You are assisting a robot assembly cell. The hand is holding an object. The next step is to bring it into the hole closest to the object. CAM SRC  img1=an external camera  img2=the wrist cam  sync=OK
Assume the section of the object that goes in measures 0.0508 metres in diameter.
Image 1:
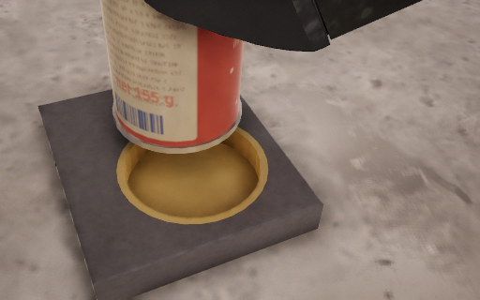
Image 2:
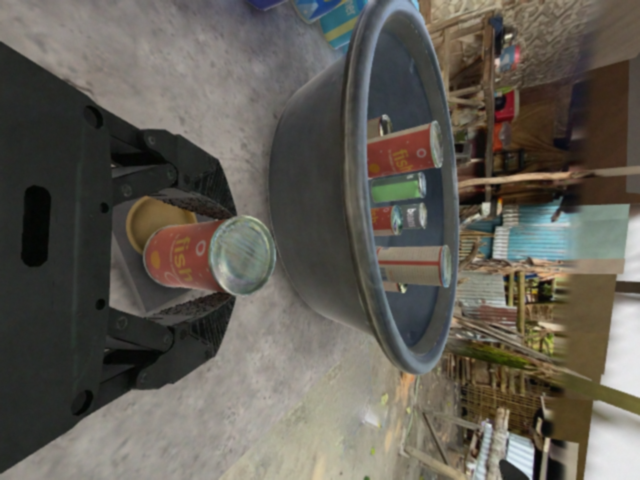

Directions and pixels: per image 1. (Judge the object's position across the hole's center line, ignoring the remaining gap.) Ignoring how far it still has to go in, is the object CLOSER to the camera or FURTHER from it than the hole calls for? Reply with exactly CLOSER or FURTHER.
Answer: FURTHER
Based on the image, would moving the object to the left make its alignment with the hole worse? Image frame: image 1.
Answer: Yes
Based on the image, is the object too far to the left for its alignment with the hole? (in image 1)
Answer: Yes
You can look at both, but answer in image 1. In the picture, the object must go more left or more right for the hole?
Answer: More right
